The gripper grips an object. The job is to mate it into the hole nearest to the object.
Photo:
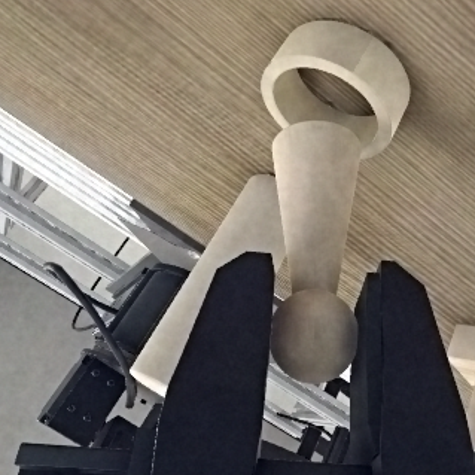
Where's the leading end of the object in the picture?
[316, 149]
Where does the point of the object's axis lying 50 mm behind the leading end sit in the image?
[313, 326]
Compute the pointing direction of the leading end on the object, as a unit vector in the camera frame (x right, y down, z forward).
[0.01, -0.80, 0.60]
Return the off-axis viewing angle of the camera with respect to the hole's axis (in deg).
53.7 degrees
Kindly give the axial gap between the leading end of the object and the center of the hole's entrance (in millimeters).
13 mm
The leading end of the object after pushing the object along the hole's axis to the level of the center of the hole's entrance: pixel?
[335, 115]
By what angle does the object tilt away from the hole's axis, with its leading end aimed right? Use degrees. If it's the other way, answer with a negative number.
-21.9
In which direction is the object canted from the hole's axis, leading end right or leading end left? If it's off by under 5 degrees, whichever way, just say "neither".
Left
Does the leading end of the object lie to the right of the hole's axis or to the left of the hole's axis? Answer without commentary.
Right
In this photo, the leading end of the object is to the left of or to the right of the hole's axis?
Right
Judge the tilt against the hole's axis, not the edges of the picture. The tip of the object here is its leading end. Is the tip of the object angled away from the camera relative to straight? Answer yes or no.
yes
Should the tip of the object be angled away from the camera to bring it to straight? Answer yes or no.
no
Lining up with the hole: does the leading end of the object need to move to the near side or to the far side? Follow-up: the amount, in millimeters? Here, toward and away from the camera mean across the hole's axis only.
Far side, 2 mm
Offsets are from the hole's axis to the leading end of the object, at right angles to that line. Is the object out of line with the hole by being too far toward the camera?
Yes
